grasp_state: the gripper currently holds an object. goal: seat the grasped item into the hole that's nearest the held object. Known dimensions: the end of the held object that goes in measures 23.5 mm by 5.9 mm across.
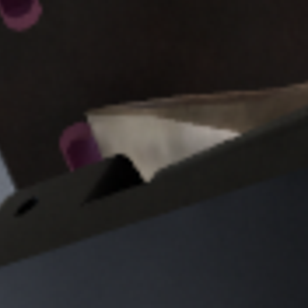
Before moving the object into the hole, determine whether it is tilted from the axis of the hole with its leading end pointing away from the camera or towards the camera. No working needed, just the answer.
Towards

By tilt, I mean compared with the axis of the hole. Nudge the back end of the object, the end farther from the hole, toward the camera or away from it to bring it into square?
Toward the camera

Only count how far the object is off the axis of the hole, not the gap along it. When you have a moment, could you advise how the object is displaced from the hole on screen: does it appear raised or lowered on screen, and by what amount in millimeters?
Raised, 5.1 mm

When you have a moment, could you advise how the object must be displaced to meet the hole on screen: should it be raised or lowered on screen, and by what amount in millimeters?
Lowered, 5.1 mm
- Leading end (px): [108, 167]
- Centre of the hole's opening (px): [102, 194]
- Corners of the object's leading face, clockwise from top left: [83, 114], [89, 111], [133, 219], [127, 222]
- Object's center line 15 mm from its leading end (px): [153, 160]
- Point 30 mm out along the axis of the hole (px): [177, 186]
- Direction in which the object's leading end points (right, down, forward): [-0.58, 0.25, 0.78]
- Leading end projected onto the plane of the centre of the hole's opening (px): [97, 168]
